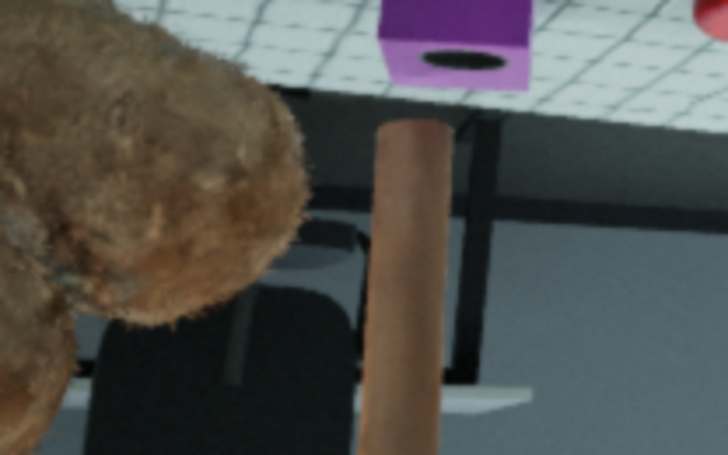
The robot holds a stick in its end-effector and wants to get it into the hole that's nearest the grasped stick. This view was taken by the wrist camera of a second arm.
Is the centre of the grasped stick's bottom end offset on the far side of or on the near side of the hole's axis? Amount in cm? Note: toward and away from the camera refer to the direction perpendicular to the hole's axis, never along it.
Can't tell exactly from this view: probably between 0.00 cm and 2.50 cm to the far side. A closer look or another angle would help.

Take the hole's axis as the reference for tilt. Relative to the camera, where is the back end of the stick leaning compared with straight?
Toward the camera

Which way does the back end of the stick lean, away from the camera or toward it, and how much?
Toward the camera, 6 degrees.

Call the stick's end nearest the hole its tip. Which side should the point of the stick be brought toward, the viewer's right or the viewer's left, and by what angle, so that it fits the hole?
The viewer's right, 3°

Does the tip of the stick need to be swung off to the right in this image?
Yes.

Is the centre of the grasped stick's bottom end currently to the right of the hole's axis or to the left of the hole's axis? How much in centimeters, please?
1.53 cm left

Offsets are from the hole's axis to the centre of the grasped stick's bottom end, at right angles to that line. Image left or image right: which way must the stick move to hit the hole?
Image right
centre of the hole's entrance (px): [464, 60]
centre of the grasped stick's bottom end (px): [415, 128]
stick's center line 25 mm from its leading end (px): [412, 191]
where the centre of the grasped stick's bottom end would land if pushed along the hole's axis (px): [422, 64]
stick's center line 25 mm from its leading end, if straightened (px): [408, 192]
